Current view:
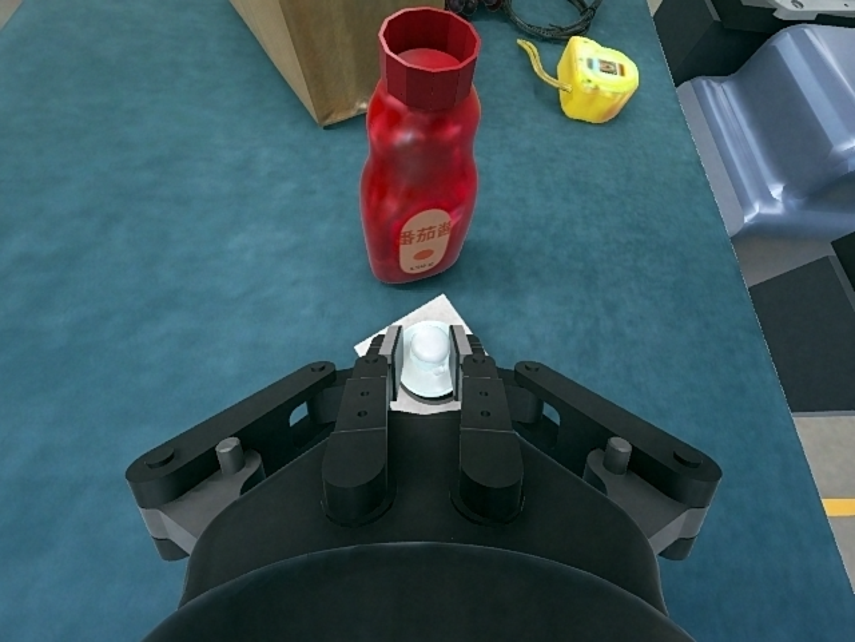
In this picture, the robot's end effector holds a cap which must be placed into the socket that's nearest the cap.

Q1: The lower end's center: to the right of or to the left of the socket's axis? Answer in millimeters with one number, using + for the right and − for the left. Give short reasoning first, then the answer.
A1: Lower end at (431, 361), socket at (434, 364)
Gap along the axis ≈ 4.3 mm
Pushed straight in, it lands at (430, 363)
Its miss has a component of 3.7 px to the left
Scale that way ≈ 1.63 px/mm
Offset = 3.7 / 1.63 = 2.3 mm
Answer: -2.3
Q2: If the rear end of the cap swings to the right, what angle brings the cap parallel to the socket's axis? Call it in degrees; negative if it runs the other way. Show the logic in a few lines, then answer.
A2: Lower end at (431, 361)
30 mm back along its center line: (430, 346)
If it were straight, that would be at (436, 349)
The difference has a component of 6.1 px to the left
At about 1.97 px/mm, that's 6.1 / 1.97 = 3.1 mm
Its rear end leans asin(3.1 / 30) = 6° that way, so its lower end points to the right
Answer: 6
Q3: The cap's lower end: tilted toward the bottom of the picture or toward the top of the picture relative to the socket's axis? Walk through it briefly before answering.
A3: Lower end at (431, 361)
30 mm back along its center line: (430, 346)
If it were straight, that would be at (436, 349)
The difference has a component of 3.5 px toward the top of the picture
At about 1.92 px/mm, that's 3.5 / 1.92 = 1.8 mm
Its rear end leans asin(1.8 / 30) = 3° that way, so its lower end points toward the bottom of the picture
Answer: down
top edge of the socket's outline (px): (433, 330)
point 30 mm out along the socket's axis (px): (439, 352)
